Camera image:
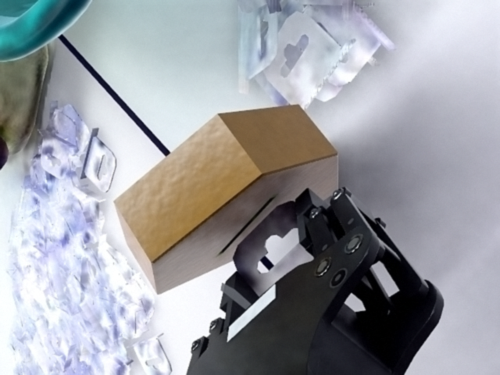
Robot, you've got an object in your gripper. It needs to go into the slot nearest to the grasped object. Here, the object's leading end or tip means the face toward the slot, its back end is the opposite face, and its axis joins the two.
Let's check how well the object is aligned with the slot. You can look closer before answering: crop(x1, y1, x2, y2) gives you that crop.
crop(170, 160, 350, 340)
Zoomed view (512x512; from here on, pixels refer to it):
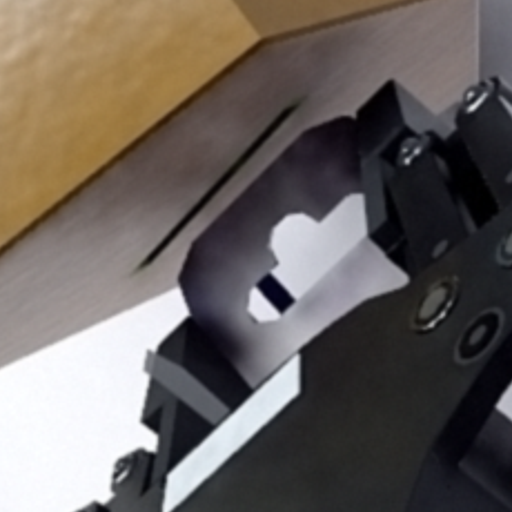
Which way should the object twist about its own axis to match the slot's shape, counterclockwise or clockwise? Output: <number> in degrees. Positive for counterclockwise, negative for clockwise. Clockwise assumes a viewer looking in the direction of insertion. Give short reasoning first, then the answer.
Across its leading end, its midline runs from [177, 257] to [323, 112]
Matched to the slot, that would run from [196, 247] to [306, 119]
So it's rolled about 20° clockwise
Answer: 20
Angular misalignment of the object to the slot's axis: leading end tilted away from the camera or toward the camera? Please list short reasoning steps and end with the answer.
If it were straight, the object would be seen about 78° from end-on
It's seen about 81° from end-on
Its back end leans 81 - 78 = 3° away from the camera, so its leading end points toward the camera
Answer: Toward
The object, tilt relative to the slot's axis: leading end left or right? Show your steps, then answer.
Leading end at [248, 186]
20 mm back along its center line: [342, 292]
If it were straight, that would be at [330, 301]
The difference has a component of 14.8 px right
At about 7.17 px/mm, that's 14.8 / 7.17 = 2.1 mm
Its back end leans asin(2.1 / 20) = 6° that way, so its leading end points left
Answer: Left
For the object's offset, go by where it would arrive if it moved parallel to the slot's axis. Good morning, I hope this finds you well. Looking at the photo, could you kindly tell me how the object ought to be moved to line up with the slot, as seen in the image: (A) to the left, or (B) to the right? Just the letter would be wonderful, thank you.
A
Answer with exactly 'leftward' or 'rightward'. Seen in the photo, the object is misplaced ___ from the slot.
rightward
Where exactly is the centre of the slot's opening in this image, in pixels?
[212, 191]
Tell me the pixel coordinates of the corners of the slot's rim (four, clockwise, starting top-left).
[284, 108], [301, 103], [150, 263], [134, 270]
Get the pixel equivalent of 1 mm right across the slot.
6.9
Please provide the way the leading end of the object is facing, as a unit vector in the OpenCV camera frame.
[-0.65, -0.72, 0.23]
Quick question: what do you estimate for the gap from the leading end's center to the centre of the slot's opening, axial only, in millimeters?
2.9 mm
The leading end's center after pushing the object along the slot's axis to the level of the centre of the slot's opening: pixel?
[237, 170]
